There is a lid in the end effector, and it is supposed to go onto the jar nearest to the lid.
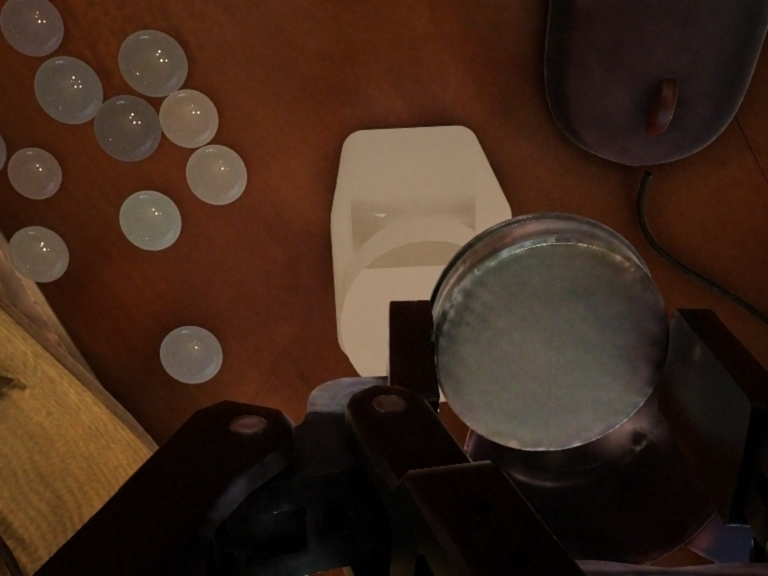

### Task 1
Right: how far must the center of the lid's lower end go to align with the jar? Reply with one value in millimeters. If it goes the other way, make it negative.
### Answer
-21.6

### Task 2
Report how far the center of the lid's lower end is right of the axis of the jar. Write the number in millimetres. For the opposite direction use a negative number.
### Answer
21.6
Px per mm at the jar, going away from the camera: 4.3
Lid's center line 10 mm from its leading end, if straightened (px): x=550, y=346
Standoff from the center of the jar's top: 20.3 mm
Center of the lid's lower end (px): x=540, y=323
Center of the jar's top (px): x=428, y=324
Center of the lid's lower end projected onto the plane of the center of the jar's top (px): x=523, y=282

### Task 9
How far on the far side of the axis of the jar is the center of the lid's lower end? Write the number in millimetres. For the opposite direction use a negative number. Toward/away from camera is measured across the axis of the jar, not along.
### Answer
-3.9

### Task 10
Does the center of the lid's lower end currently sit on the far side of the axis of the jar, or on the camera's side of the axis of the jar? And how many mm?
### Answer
3.9 mm to the camera's side
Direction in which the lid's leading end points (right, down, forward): [-0.02, -0.40, 0.92]
